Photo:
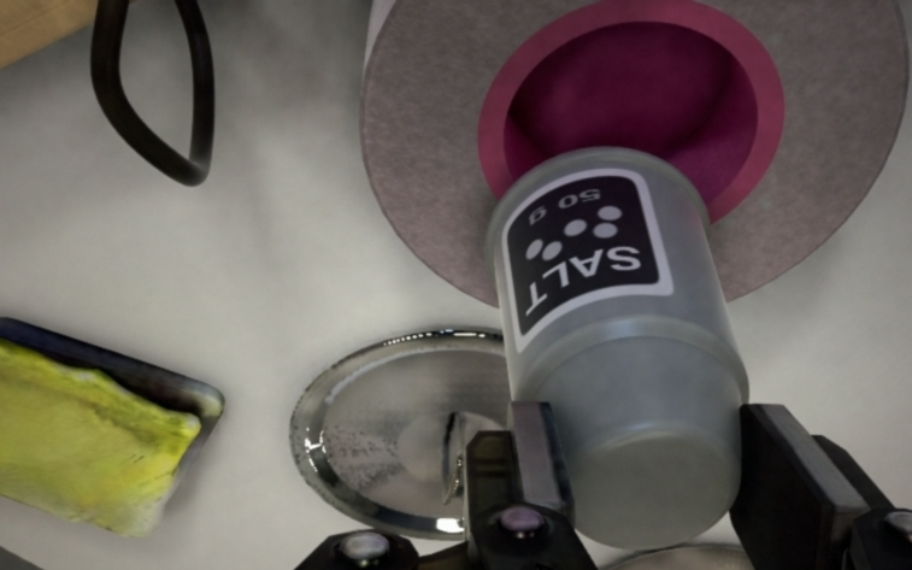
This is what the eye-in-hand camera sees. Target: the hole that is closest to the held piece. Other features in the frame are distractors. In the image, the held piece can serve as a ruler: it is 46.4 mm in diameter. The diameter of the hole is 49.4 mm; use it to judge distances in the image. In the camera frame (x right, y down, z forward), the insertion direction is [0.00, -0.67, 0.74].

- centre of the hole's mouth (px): (629, 136)
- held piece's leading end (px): (595, 240)
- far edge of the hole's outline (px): (645, 231)
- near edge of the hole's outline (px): (610, 25)
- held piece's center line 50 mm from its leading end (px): (630, 404)
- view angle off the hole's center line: 35 degrees
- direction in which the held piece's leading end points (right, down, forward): [-0.01, -0.59, 0.81]
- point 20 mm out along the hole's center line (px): (643, 198)
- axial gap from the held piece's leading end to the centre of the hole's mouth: 3 mm

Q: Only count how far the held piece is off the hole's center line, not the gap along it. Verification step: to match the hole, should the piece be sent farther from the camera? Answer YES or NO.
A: NO

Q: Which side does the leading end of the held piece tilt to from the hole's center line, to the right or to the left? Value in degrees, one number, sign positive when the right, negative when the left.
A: -2

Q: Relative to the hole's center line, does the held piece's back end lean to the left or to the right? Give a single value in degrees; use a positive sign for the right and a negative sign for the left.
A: 2

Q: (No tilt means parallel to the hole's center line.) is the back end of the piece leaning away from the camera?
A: no

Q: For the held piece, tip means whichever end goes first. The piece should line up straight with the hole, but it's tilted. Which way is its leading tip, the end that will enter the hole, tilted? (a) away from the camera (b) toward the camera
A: a

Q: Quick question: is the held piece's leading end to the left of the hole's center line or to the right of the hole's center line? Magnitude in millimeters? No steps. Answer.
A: left, 10 mm

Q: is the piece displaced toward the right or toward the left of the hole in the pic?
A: toward the left
